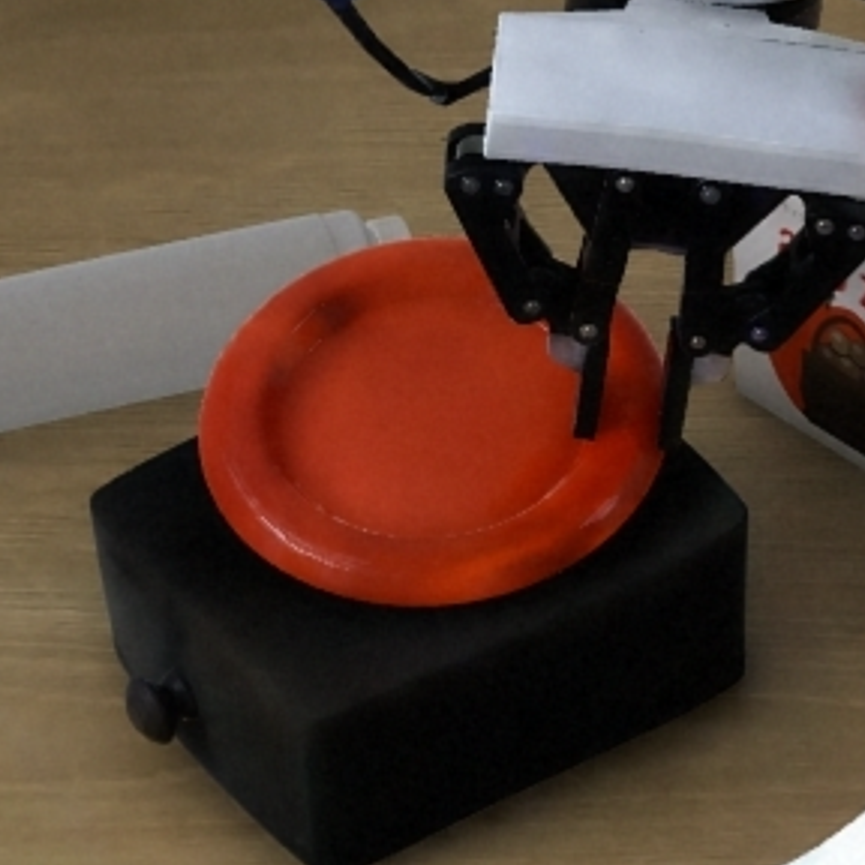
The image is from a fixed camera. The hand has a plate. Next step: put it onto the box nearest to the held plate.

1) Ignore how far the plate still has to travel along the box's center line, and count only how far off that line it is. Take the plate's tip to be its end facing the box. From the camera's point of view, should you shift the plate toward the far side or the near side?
The near side

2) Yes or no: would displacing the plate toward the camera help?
Yes

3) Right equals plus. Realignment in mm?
-6.2 mm

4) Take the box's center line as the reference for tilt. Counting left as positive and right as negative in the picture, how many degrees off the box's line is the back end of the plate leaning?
2°

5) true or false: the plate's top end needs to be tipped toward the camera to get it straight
false

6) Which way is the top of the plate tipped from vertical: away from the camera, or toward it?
toward

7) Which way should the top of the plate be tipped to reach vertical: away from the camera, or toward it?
away
